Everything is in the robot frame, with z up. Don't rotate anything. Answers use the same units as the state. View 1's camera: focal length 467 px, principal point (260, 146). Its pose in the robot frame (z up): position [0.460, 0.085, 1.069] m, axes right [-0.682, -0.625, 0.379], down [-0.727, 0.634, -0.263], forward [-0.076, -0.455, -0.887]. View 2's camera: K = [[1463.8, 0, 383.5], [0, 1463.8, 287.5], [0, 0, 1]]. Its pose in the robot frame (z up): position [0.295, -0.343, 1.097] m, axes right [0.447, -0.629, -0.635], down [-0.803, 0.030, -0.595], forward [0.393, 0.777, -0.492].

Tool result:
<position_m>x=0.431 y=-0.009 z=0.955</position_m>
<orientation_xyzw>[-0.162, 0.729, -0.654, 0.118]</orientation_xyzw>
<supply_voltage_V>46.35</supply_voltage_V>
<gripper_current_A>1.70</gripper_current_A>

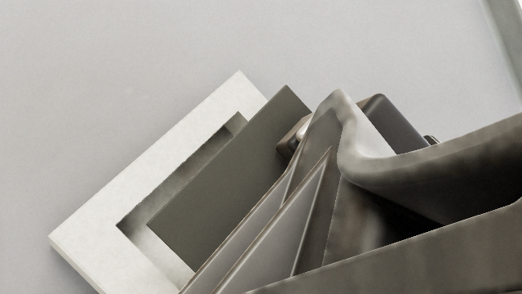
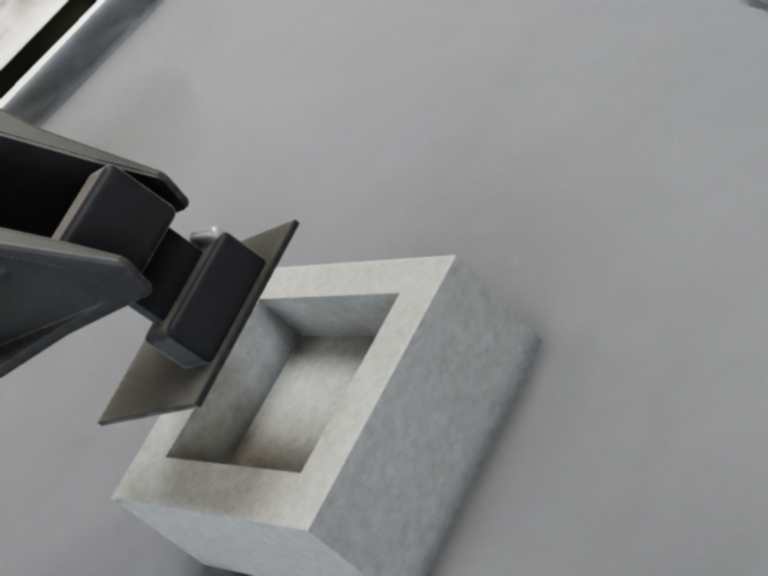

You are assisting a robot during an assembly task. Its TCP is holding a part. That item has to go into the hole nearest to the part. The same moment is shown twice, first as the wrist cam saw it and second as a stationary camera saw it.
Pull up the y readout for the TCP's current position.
-0.009
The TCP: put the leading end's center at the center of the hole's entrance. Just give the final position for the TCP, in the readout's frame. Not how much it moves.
x=0.436 y=-0.006 z=0.922
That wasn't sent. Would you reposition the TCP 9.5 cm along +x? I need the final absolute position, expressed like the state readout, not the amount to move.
x=0.526 y=-0.009 z=0.955
